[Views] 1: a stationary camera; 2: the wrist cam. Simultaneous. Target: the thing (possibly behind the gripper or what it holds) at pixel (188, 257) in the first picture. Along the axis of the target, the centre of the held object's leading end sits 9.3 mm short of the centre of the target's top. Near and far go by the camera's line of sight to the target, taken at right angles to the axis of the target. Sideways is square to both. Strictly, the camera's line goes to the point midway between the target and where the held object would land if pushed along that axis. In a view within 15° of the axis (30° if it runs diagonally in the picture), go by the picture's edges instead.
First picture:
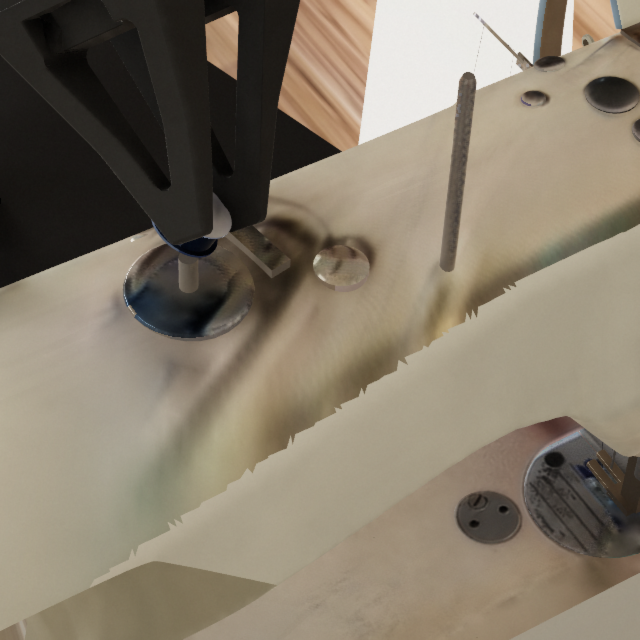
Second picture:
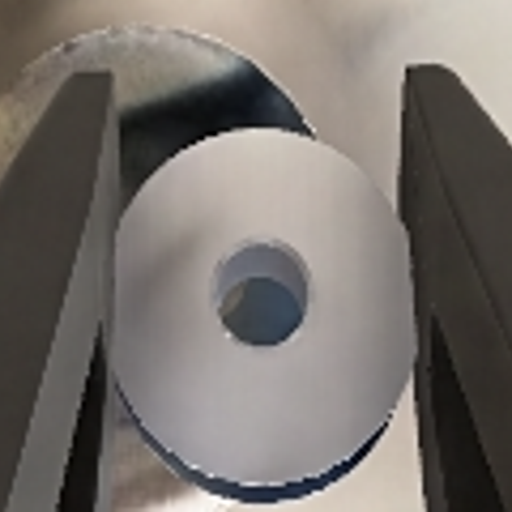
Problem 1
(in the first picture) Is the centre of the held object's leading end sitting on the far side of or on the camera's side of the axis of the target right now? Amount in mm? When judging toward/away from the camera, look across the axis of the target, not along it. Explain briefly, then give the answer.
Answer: The first picture: leading end at (183, 228), target at (188, 257)
The second picture: leading end at (259, 324), target at (212, 276)
Let g be the gap along the axis, d the offset away from the first picture's camera, and s the offset to the right in the first picture
s ≈ -1.1 mm
In the first picture it looks 8.0 mm out along the axis: 0.69 g + 0.73 d = 8.0
In the second picture it looks 3.7 mm out along the axis: 0.42 g - 0.48 d - 0.77 s = 3.7
Solving: g = 9.3 mm, d = 2.2 mm
Answer: Far side, 2.2 mm
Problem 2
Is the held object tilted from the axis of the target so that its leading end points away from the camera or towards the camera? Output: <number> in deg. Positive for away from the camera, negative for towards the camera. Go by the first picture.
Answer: -3
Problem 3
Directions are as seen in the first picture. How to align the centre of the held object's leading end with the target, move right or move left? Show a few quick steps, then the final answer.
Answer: Leading end at (183, 228), target at (188, 257)
Gap along the axis ≈ 9.3 mm
Pushed straight on, it lands at (184, 251)
Its miss has a component of 4.1 px left
Scale that way ≈ 3.55 px/mm
Offset = 4.1 / 3.55 = 1.2 mm
Answer: Right
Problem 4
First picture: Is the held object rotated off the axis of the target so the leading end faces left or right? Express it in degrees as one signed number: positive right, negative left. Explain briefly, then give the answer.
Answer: Leading end at (183, 228)
10 mm back along its center line: (201, 205)
If it were straight, that would be at (183, 203)
The difference has a component of 18.1 px right
At about 3.62 px/mm, that's 18.1 / 3.62 = 5.0 mm
Its back end leans asin(5.0 / 10) = 30° that way, so its leading end points left
Answer: -30
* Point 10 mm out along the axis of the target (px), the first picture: (188, 232)
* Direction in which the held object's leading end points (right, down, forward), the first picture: [-0.53, 0.62, 0.59]
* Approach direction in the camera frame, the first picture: [-0.03, 0.67, 0.75]
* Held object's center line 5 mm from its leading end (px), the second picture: (260, 307)
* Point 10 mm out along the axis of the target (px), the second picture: (271, 286)
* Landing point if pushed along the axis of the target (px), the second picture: (205, 313)
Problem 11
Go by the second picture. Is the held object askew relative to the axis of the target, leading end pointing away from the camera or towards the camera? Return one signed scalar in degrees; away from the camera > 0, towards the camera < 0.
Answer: 28
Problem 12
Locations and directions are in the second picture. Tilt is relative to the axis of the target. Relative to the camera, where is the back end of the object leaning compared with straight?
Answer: Toward the camera
